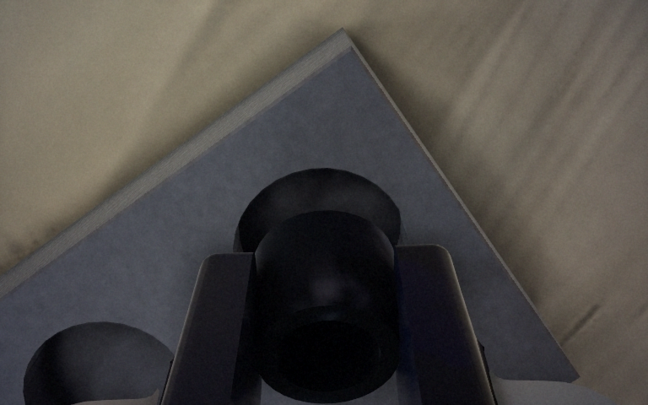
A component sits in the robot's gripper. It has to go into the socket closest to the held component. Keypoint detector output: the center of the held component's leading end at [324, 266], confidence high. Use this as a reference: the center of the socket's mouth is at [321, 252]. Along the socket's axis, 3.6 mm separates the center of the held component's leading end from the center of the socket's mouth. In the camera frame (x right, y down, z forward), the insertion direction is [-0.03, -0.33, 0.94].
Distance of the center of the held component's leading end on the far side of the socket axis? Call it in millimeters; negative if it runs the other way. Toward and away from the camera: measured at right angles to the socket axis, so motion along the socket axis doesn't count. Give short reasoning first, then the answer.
Leading end at [324, 266], socket at [321, 252]
Gap along the axis ≈ 3.6 mm
Pushed straight in, it lands at [323, 256]
Its miss has a component of 4.0 px to the far side
Scale that way ≈ 6.23 px/mm
Offset = 4.0 / 6.23 = 0.6 mm
Final answer: 0.6
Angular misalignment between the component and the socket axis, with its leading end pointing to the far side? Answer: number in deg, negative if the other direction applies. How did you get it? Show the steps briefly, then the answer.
Leading end at [324, 266]
10 mm back along its center line: [326, 316]
If it were straight, that would be at [326, 297]
The difference has a component of 20.9 px to the far side
At about 6.82 px/mm, that's 20.9 / 6.82 = 3.1 mm
Its back end leans asin(3.1 / 10) = 18° that way, so its leading end points to the near side
Final answer: -18
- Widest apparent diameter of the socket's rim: 176 px
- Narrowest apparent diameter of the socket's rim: 161 px
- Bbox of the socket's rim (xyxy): [232, 167, 408, 330]
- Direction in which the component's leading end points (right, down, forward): [-0.02, -0.60, 0.80]
